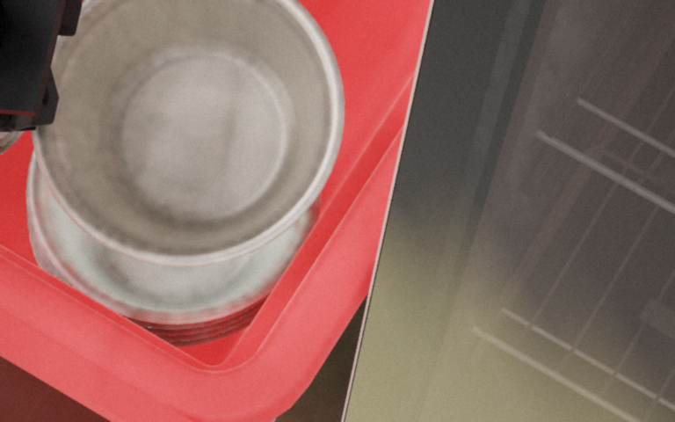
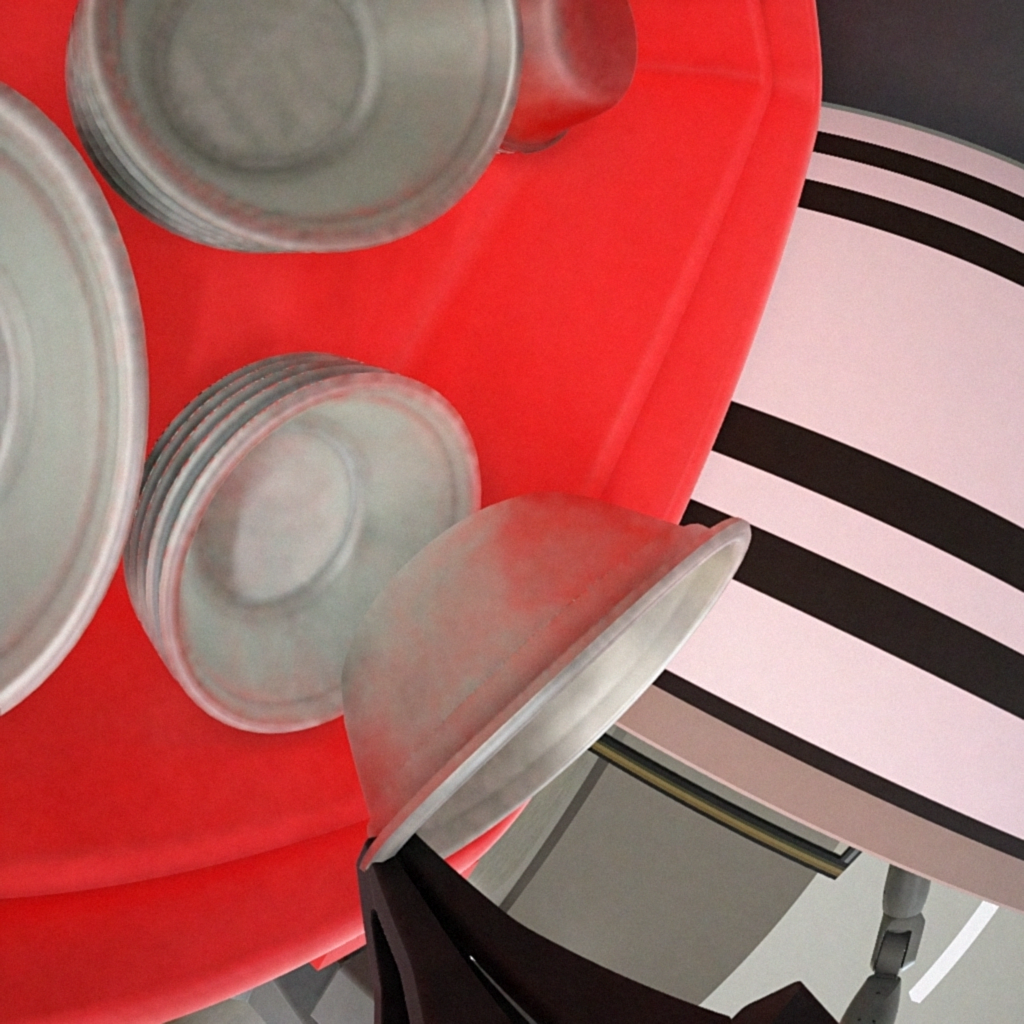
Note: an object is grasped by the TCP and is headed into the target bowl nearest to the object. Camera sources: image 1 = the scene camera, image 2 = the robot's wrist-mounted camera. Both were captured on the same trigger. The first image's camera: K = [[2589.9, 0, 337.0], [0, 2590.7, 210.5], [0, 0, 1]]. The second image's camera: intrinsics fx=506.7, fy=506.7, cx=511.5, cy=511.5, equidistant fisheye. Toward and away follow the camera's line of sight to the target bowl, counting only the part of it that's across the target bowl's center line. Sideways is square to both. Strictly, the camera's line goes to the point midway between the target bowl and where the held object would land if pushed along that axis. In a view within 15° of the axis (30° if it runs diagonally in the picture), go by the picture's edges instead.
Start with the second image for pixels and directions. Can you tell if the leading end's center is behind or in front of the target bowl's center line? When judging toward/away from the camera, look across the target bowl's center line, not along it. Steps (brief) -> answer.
The second image: leading end at [463, 605], target bowl at [353, 575]
The first image: leading end at [200, 136], target bowl at [176, 185]
Let g be the gap along the axis, d the offset away from the second image's camera, and s the offset downward in the second image
s ≈ -13.4 mm
In the second image it looks 34.5 mm out along the axis: 0.75 g + 0.66 d + 0.03 s = 34.5
In the first image it looks 24.3 mm out along the axis: 0.39 g - 0.66 d - 0.64 s = 24.3
Solving: g = 44.4 mm, d = 2.4 mm
So: behind

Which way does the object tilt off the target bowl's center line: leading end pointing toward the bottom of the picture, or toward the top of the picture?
up
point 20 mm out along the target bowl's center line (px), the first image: [176, 169]
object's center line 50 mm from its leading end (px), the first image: [188, 113]
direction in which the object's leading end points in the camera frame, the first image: [0.06, 0.19, 0.98]
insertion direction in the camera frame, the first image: [-0.06, 0.39, 0.92]
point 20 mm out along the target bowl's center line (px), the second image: [388, 601]
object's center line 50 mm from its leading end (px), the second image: [570, 716]
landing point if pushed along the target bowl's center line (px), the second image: [377, 548]
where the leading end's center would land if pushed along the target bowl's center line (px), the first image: [199, 172]

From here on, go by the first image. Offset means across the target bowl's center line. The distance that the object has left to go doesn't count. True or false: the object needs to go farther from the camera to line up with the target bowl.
False

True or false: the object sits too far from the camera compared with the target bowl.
True

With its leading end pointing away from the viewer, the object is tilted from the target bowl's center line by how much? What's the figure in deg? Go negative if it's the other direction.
12
